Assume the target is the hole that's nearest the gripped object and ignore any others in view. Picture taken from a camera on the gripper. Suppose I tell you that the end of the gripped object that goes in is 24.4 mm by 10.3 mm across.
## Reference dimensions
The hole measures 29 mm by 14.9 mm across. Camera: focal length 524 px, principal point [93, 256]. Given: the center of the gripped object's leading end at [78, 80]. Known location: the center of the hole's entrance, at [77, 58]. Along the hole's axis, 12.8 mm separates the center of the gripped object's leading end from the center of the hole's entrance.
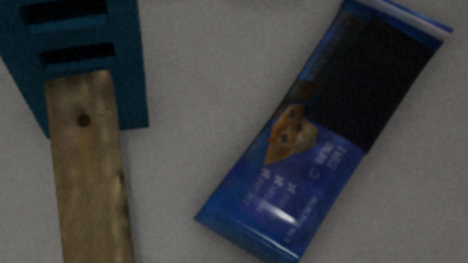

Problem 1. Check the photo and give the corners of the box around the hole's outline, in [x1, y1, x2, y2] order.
[35, 41, 117, 73]
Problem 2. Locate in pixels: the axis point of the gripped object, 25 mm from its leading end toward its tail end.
[85, 143]
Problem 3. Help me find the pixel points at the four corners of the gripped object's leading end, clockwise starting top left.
[43, 79], [108, 66], [112, 80], [49, 93]
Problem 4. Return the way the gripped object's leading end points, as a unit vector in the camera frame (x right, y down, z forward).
[-0.11, -0.97, 0.22]
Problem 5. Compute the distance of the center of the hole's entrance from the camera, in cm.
21.3 cm
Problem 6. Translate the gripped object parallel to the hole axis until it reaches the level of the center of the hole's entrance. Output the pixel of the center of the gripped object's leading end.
[76, 48]
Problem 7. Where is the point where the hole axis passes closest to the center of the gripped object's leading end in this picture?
[79, 88]
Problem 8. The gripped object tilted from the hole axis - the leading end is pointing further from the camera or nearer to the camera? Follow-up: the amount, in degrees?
Further, 1 deg
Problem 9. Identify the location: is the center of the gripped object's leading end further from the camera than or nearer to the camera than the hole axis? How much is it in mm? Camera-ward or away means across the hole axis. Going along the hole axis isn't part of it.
Nearer, 6.2 mm
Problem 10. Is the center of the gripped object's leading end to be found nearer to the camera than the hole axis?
Yes
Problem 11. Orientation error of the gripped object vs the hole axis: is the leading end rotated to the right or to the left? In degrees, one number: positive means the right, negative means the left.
-3
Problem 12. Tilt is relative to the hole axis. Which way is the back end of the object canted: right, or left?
It's canted right.
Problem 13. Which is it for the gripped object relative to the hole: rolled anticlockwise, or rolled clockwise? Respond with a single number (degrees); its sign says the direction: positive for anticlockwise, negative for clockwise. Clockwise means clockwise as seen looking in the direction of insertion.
1
